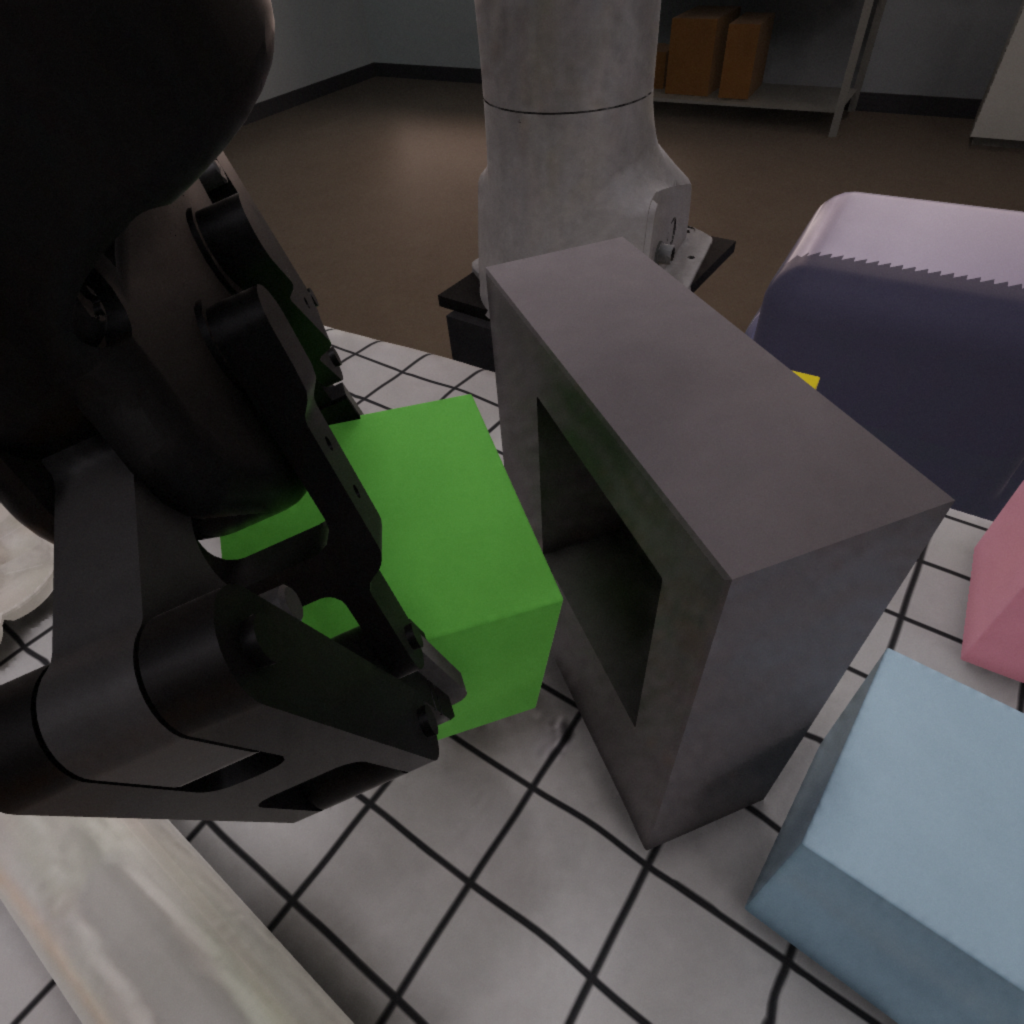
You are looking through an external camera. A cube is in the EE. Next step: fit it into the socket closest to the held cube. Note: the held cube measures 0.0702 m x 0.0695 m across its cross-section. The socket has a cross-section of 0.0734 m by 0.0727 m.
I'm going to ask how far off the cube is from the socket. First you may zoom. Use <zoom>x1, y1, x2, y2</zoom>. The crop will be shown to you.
<zoom>160, 230, 790, 860</zoom>
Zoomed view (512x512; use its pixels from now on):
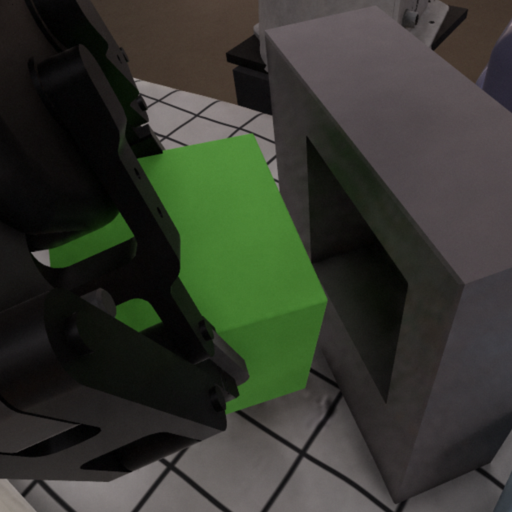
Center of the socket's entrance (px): [346, 270]
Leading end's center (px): [280, 265]
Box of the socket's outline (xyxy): [306, 134, 408, 404]
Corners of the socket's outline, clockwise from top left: [306, 134], [408, 283], [386, 404], [311, 263]
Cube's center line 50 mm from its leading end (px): [143, 302]
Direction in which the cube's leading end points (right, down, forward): [0.94, -0.23, 0.24]
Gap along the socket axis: 21.7 mm
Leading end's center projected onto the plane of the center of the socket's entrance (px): [335, 248]
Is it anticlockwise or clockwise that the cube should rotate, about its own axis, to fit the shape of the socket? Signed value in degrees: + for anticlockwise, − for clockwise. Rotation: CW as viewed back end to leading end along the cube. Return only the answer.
8.8
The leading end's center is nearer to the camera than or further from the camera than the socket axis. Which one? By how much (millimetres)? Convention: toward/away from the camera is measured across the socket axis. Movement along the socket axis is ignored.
Further, 5.0 mm
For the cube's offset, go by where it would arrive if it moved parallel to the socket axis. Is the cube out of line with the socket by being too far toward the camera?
No
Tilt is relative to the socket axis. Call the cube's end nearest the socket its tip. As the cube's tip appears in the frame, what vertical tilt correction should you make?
Tip tilted up
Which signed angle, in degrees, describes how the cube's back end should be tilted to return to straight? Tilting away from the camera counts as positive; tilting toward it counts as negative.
+3.1°
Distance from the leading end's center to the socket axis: 10.4 mm
